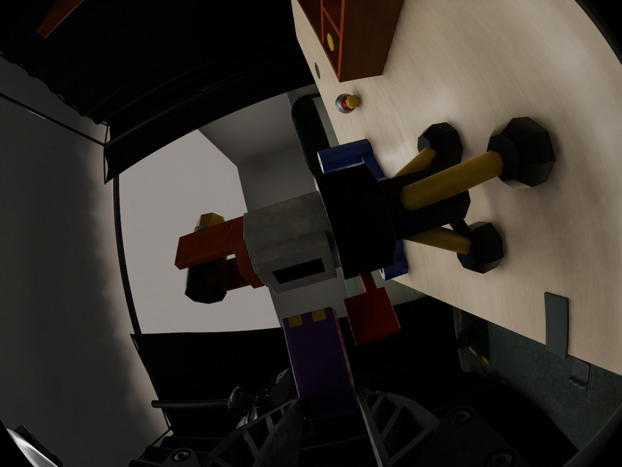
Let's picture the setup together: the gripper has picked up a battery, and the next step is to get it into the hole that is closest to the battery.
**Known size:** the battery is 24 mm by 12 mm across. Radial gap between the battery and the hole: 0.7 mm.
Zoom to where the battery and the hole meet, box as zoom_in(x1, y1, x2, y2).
zoom_in(200, 197, 470, 467)
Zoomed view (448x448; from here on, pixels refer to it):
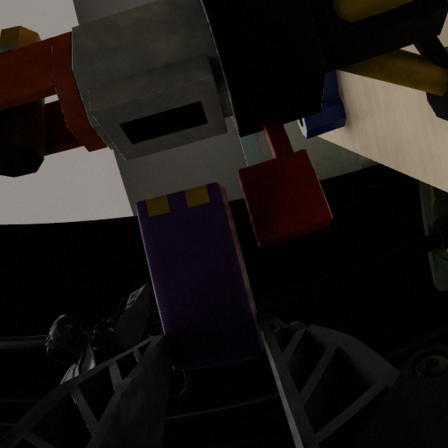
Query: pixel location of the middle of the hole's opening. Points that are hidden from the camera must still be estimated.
(164, 124)
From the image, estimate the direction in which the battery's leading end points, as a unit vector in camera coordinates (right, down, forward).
[-0.22, -0.88, 0.43]
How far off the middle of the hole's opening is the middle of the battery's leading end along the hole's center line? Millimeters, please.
22.7 mm
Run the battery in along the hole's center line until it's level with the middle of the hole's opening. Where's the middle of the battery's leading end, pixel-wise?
(166, 127)
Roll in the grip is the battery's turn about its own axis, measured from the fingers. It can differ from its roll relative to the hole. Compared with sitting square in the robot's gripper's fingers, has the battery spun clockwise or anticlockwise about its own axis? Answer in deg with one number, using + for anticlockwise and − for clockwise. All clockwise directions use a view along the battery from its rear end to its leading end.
5.3
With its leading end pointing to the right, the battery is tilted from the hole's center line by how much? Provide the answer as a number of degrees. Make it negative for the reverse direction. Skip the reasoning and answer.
-1.0
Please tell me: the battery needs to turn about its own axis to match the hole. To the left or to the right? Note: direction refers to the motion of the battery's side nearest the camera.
Right
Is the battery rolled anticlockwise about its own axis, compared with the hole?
Yes
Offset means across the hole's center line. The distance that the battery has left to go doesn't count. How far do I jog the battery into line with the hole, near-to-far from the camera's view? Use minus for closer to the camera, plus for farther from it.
-1.9 mm
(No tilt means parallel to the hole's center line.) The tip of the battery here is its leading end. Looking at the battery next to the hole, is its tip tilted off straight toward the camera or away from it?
Its tip is tilted off toward the camera.
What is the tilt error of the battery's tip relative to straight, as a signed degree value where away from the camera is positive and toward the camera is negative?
-15.4°
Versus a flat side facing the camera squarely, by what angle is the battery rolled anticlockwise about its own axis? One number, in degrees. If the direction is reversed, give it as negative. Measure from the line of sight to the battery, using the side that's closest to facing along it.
12.8
